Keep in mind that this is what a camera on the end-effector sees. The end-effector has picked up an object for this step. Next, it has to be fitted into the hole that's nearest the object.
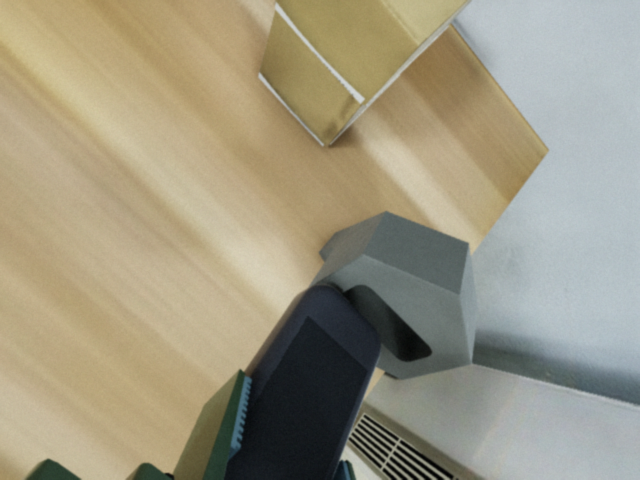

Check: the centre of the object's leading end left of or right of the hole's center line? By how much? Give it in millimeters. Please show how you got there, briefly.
Leading end at (345, 309), hole at (384, 325)
Gap along the axis ≈ 3.6 mm
Pushed straight in, it lands at (347, 305)
Its miss has a component of 41.7 px left
Scale that way ≈ 1.59 px/mm
Offset = 41.7 / 1.59 = 26.2 mm
Answer: 26.2 mm left
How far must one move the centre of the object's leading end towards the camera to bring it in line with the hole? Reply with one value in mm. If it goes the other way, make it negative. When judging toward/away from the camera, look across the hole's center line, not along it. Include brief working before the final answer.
Leading end at (345, 309), hole at (384, 325)
Gap along the axis ≈ 3.6 mm
Pushed straight in, it lands at (347, 305)
Its miss has a component of 2.0 px closer to the camera
Scale that way ≈ 1.0 px/mm
Offset = 2.0 / 1.0 = 2.0 mm
Answer: -2.0
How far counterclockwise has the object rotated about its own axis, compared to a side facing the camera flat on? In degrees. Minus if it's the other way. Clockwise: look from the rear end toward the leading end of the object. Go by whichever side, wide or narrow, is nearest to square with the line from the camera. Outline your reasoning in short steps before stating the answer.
Across its leading end, its midline runs from (322, 286) to (368, 331)
Square to the camera, that would run from (316, 293) to (376, 326)
So it's rolled about 25° clockwise
Answer: -25
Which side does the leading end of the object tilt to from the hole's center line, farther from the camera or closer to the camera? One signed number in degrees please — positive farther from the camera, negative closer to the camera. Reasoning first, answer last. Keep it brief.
If it were straight, the object would be seen about 51° from end-on
It's seen about 56° from end-on
Its rear end leans 56 - 51 = 5° farther from the camera, so its leading end points closer to the camera
Answer: -5
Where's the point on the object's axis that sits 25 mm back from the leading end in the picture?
(329, 340)
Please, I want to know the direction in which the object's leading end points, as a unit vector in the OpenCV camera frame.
[0.44, -0.61, 0.67]
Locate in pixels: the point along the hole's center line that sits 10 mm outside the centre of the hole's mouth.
(380, 337)
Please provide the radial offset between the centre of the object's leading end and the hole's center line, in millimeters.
26.2
